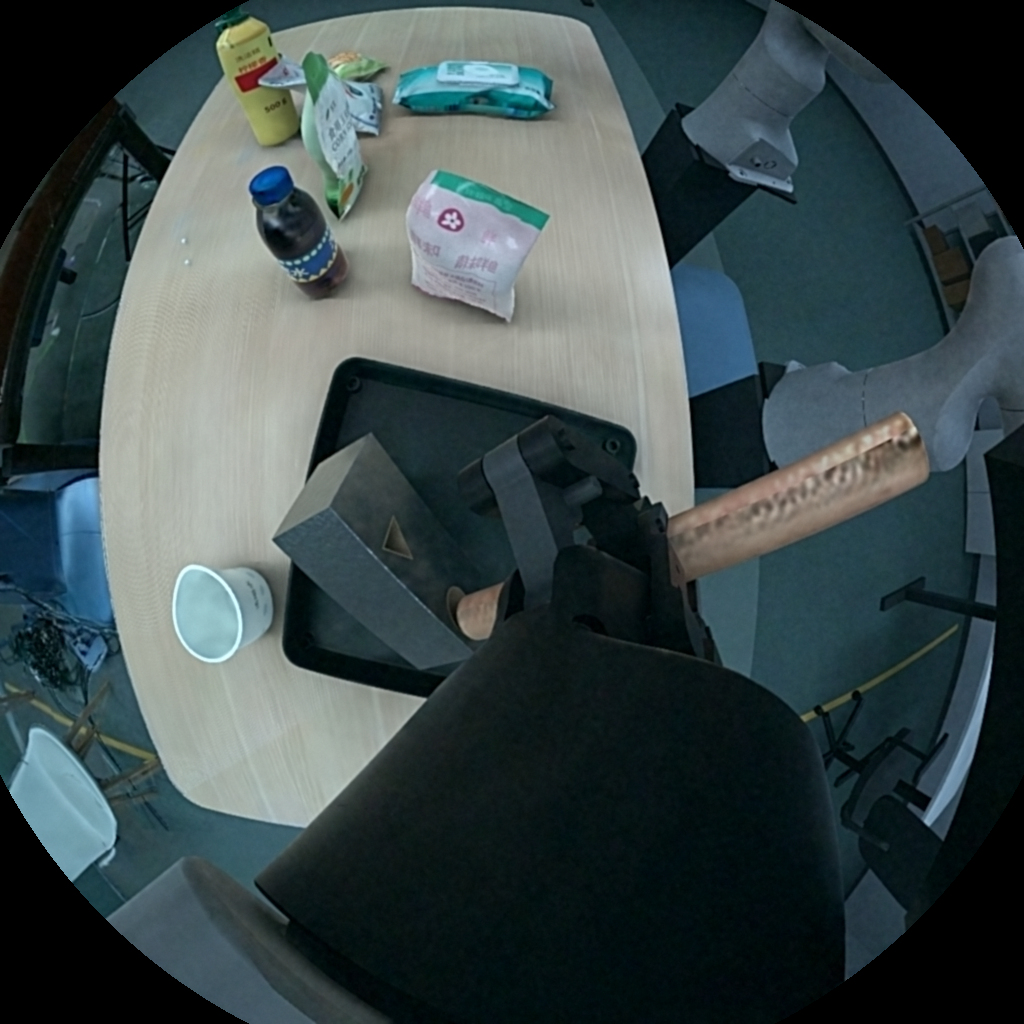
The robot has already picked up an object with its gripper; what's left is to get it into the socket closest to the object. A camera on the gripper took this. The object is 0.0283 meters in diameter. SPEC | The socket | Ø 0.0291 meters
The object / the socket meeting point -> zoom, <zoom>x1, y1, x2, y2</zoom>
<zoom>390, 560, 510, 680</zoom>
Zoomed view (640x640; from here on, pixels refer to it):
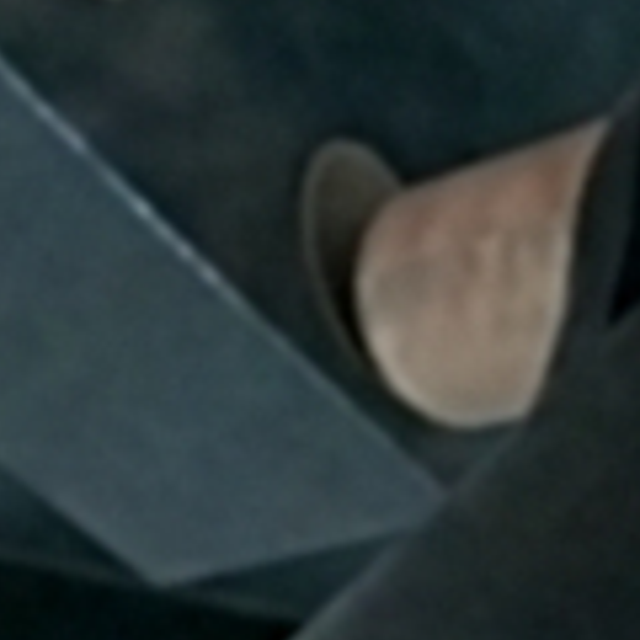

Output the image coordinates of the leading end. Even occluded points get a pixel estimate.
(448, 306)

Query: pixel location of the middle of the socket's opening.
(376, 267)

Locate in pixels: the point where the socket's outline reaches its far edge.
(425, 253)

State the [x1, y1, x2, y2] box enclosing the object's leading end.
[350, 186, 540, 427]

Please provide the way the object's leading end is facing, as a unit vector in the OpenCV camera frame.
[-0.71, 0.37, 0.59]

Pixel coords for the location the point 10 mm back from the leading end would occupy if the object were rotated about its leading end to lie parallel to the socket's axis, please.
(525, 283)

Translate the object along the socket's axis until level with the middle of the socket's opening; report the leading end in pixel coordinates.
(337, 339)

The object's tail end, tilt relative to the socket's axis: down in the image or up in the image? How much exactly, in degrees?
0°

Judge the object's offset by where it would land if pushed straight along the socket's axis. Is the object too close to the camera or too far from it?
Too close

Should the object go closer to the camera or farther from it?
Farther

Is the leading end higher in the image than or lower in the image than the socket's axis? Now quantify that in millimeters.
Lower, 7.0 mm

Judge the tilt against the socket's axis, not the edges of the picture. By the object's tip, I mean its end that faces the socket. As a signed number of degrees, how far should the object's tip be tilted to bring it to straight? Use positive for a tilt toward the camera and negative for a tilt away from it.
+22°

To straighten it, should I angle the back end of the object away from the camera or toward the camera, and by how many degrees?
Away from the camera, 22 degrees
